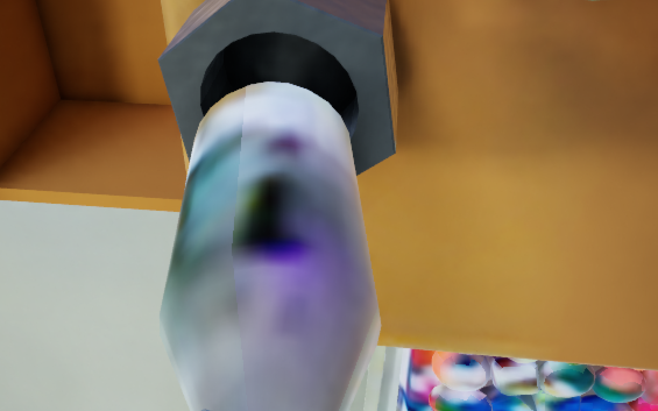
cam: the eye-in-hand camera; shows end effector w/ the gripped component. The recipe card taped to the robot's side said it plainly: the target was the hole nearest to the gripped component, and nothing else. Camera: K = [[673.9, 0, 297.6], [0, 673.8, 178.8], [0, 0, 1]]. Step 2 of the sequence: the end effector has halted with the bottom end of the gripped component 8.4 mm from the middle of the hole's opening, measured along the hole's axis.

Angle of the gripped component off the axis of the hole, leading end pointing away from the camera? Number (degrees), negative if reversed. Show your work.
Leading end at [273, 143]
50 mm back along its center line: [271, 227]
If it were straight, that would be at [245, 228]
The difference has a component of 7.0 px closer to the camera
At about 2.47 px/mm, that's 7.0 / 2.47 = 2.8 mm
Its back end leans asin(2.8 / 50) = 3° that way, so its leading end points farther from the camera
Answer: 3
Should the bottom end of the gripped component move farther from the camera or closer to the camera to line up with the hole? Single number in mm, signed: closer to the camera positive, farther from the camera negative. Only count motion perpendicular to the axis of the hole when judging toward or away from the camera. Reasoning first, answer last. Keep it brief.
Leading end at [273, 143], hole at [278, 107]
Gap along the axis ≈ 8.4 mm
Pushed straight in, it lands at [276, 131]
Its miss has a component of 23.3 px farther from the camera
Scale that way ≈ 2.28 px/mm
Offset = 23.3 / 2.28 = 10.2 mm
Answer: 10.2
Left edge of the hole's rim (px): [201, 82]
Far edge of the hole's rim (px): [258, 169]
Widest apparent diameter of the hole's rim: 161 px
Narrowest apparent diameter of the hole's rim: 139 px
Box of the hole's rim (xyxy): [200, 31, 359, 174]
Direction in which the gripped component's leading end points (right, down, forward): [-0.02, -0.56, 0.83]
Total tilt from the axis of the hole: 9 deg
